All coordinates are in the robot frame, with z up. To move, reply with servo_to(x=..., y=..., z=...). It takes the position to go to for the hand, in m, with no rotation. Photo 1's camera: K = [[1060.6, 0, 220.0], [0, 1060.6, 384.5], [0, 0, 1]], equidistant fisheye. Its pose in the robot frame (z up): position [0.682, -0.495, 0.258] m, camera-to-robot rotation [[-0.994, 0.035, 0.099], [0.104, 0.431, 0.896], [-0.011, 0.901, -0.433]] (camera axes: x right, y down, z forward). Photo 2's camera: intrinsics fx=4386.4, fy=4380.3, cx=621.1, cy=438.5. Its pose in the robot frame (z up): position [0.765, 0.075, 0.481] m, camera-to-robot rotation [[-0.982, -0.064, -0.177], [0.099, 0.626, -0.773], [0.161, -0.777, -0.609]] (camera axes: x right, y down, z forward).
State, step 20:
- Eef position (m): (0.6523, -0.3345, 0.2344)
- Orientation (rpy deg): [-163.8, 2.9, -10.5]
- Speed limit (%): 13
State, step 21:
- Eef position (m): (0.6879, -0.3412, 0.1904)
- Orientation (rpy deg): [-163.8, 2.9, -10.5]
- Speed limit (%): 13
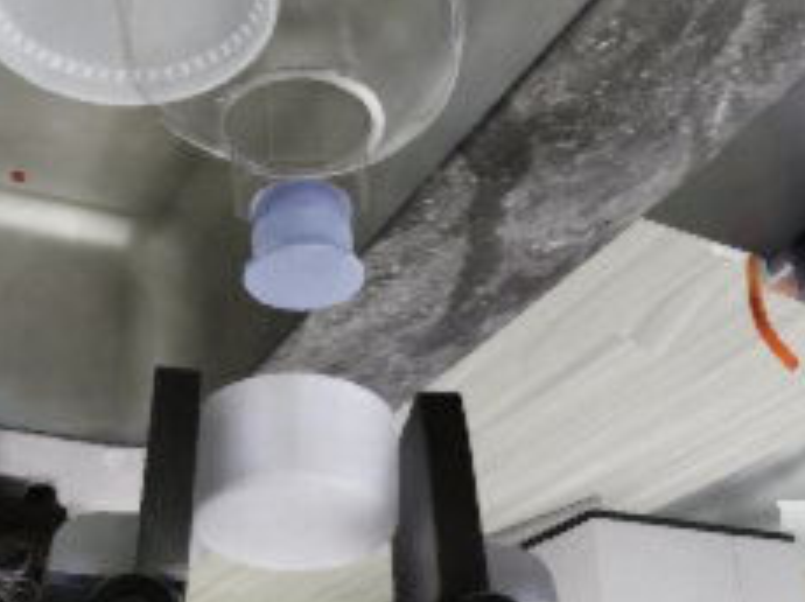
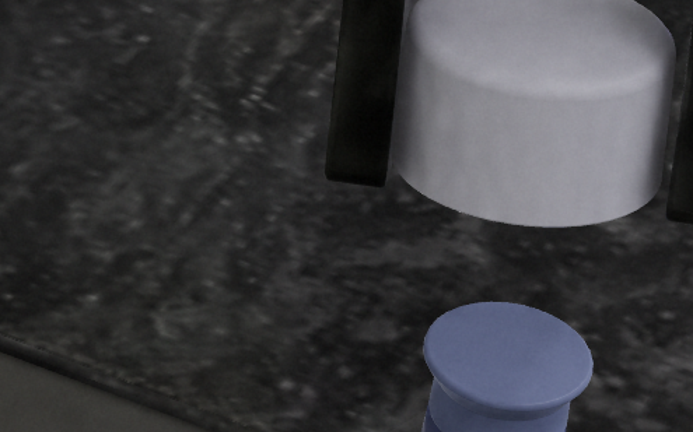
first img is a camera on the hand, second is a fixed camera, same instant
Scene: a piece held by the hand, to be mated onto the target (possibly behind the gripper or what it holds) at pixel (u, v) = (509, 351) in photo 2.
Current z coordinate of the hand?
0.1904 m

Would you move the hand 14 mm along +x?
servo_to(x=0.7019, y=-0.3412, z=0.1904)

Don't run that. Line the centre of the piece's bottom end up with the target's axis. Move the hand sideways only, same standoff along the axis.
servo_to(x=0.6859, y=-0.3408, z=0.1904)

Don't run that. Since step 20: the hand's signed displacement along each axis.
(0.0356, -0.0067, -0.0440)
